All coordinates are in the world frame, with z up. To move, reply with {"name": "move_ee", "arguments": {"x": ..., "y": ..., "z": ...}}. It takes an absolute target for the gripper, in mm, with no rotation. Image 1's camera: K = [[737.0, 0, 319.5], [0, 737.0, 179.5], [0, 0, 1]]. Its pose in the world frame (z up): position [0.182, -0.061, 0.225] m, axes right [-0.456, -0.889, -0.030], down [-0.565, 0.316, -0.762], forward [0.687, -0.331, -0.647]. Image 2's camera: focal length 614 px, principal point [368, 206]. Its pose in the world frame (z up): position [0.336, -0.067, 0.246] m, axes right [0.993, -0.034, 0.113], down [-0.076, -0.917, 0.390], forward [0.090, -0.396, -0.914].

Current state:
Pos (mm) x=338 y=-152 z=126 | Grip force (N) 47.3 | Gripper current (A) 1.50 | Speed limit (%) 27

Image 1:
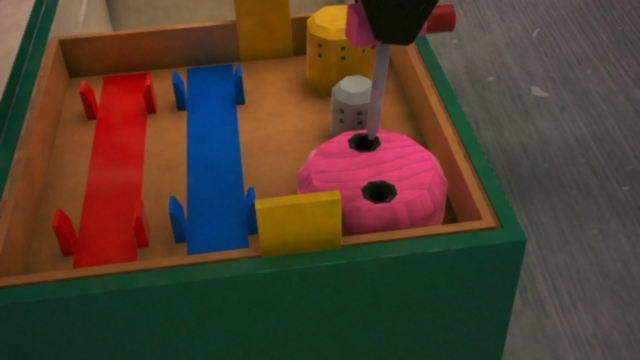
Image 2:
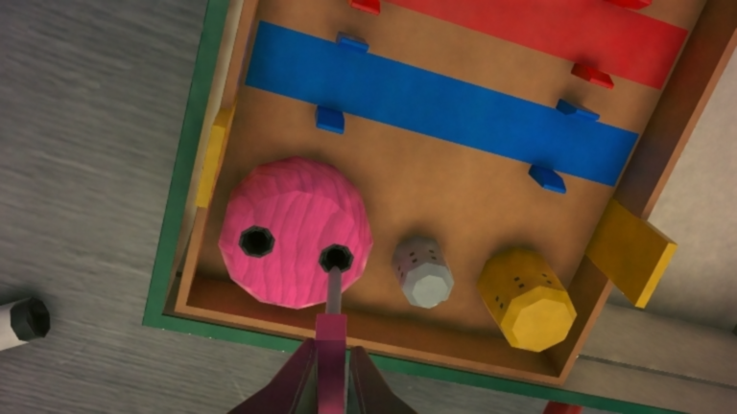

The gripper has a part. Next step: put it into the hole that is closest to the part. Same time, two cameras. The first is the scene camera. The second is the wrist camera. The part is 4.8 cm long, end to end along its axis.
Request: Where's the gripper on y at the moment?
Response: -152
